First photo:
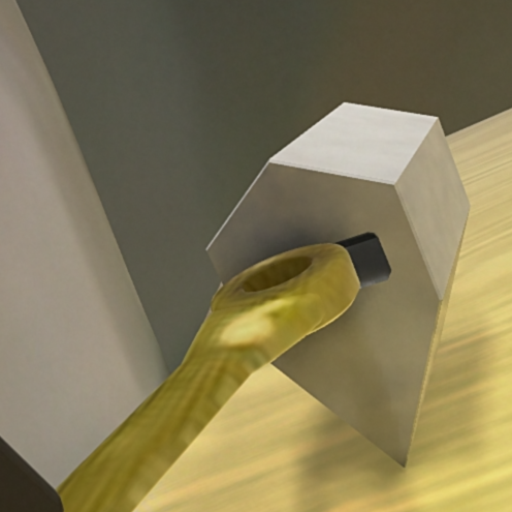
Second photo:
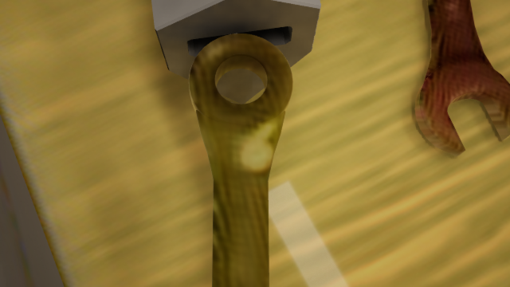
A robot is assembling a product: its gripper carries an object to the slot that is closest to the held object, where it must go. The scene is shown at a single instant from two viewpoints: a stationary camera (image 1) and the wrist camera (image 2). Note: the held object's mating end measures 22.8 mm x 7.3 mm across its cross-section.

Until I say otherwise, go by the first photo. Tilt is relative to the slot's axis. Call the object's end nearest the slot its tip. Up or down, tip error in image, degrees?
Up 4°
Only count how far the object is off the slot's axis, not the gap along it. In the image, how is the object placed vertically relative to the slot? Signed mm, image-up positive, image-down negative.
+2.1 mm
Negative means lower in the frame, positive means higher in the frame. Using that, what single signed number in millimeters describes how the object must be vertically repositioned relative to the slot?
-2.1 mm
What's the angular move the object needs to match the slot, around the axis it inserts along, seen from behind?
3 degrees counterclockwise
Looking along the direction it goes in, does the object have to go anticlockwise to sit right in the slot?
Yes
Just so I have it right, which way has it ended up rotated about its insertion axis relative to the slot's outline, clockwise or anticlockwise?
Clockwise
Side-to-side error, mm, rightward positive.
-0.8 mm
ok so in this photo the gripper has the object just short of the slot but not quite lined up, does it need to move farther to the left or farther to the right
farther to the right
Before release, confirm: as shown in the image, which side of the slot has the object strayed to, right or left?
Left
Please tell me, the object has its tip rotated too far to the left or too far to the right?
Too far to the right.
